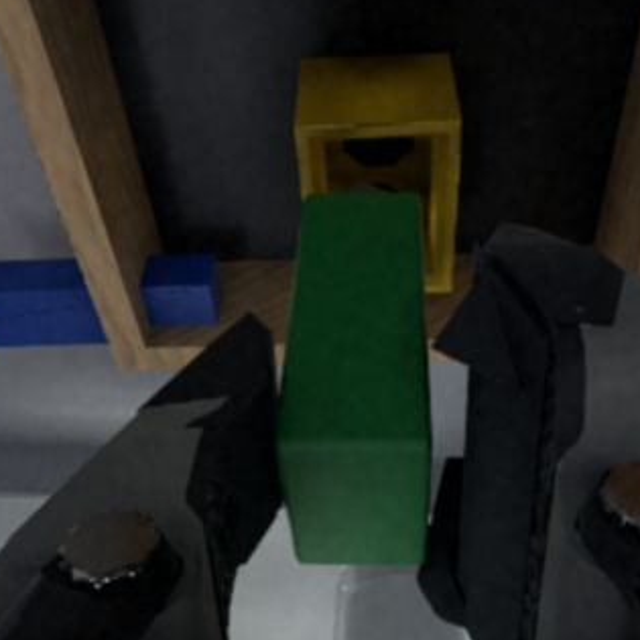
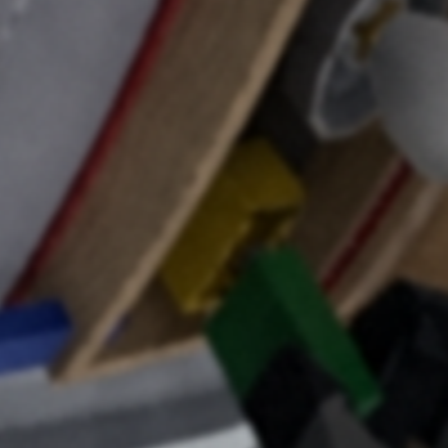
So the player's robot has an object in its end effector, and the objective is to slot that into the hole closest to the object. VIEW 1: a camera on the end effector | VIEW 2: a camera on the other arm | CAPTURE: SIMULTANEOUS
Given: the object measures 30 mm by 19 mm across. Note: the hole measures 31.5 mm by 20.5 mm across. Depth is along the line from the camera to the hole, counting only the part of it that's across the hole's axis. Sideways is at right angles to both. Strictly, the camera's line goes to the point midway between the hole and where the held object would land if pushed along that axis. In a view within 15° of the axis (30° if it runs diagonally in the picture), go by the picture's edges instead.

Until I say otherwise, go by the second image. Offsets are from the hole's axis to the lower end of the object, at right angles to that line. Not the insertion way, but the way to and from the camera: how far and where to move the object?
1.1 mm farther from the camera

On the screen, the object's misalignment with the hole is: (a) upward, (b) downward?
(b) downward

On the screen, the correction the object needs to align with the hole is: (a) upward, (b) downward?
(a) upward

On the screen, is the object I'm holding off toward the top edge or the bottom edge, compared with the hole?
bottom
